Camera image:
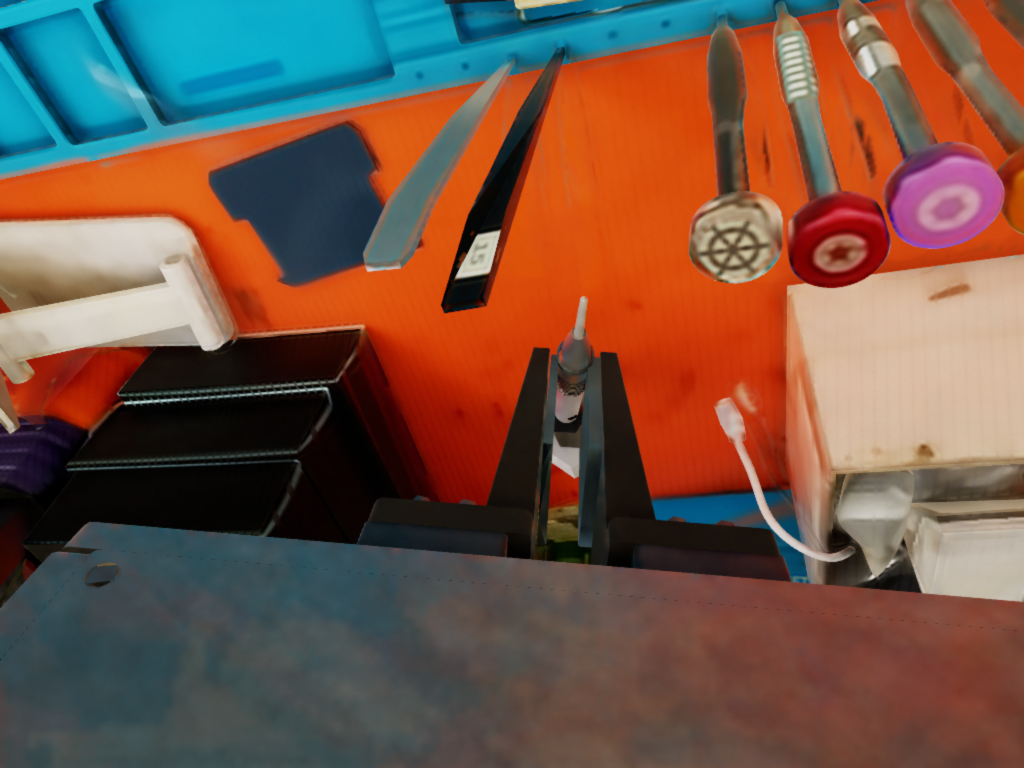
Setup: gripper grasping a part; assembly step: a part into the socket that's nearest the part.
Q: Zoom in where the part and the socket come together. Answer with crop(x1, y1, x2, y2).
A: crop(510, 350, 630, 470)
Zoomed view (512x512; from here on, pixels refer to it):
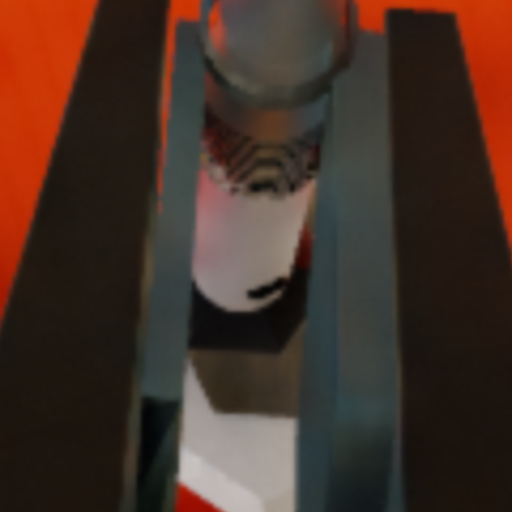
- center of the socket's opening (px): [274, 323]
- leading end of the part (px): [239, 276]
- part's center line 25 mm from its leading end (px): [247, 220]
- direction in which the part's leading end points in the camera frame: [0.05, 0.21, 0.98]
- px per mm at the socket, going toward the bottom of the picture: 11.6
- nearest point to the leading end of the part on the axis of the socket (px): [272, 316]
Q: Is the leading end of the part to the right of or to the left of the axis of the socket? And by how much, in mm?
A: 2.7 mm left
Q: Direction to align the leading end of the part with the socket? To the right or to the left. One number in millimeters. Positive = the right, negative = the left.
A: +2.7
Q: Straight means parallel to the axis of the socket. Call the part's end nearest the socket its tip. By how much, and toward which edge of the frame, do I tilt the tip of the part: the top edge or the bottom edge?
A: 4° toward the bottom edge
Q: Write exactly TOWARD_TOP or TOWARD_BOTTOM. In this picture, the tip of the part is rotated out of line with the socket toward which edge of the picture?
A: TOWARD_TOP
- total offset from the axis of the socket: 4.5 mm
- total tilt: 6 degrees
